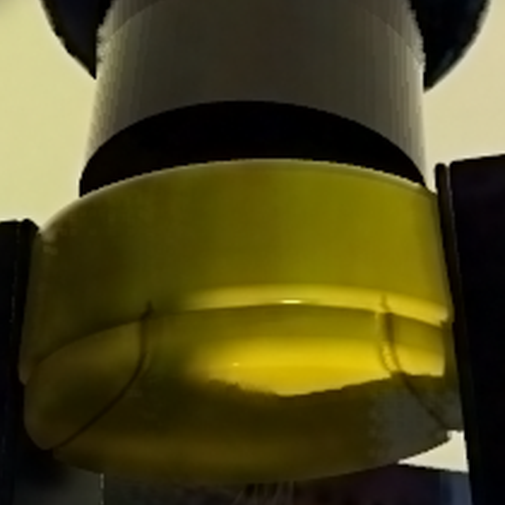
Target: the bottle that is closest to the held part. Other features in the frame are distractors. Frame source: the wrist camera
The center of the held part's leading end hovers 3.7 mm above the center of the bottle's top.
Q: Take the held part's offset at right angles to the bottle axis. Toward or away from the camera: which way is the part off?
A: Away from the camera
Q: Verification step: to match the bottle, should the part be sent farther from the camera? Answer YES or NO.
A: NO
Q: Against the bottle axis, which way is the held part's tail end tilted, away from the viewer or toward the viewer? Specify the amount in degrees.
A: away, 8°
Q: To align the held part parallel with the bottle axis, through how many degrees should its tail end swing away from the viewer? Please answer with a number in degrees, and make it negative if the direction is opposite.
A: -8
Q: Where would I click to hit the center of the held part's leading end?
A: (250, 254)
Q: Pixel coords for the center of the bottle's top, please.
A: (253, 208)
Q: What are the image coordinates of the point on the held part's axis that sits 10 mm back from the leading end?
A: (254, 362)
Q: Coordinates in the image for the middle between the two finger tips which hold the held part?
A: (253, 215)
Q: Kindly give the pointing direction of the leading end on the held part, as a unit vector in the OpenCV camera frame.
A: [-0.06, -0.81, 0.59]
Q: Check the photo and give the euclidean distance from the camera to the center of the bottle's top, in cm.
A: 12.5 cm
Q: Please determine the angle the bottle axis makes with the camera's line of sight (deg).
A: 58°
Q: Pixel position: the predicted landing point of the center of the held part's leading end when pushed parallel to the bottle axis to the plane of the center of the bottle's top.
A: (252, 220)
